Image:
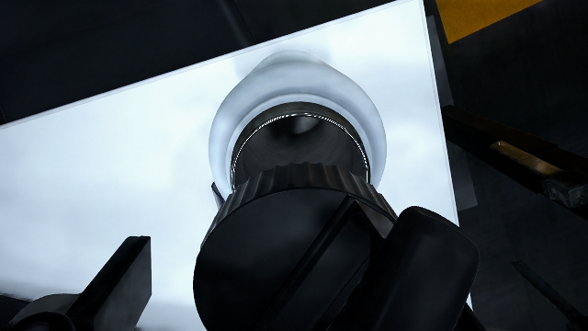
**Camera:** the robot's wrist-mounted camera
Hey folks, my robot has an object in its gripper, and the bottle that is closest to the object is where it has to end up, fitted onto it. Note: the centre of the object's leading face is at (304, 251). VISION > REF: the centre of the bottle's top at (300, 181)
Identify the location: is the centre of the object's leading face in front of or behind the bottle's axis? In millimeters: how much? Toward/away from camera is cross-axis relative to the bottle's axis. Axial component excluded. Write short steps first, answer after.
Leading end at (304, 251), bottle at (300, 181)
Gap along the axis ≈ 26.8 mm
Pushed straight on, it lands at (301, 216)
Its miss has a component of 35.3 px away from the viewer
Scale that way ≈ 2.17 px/mm
Offset = 35.3 / 2.17 = 16.3 mm
Answer: 16.3 mm behind
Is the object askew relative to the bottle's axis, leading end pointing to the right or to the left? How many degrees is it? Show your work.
Leading end at (304, 251)
30 mm back along its center line: (309, 310)
If it were straight, that would be at (310, 310)
The difference has a component of 0.8 px to the left
At about 3.56 px/mm, that's 0.8 / 3.56 = 0.2 mm
Its rear end leans asin(0.2 / 30) = 0° that way
Answer: 0°
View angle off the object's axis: 33°
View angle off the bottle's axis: 22°
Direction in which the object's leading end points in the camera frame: [-0.01, -0.33, 0.94]
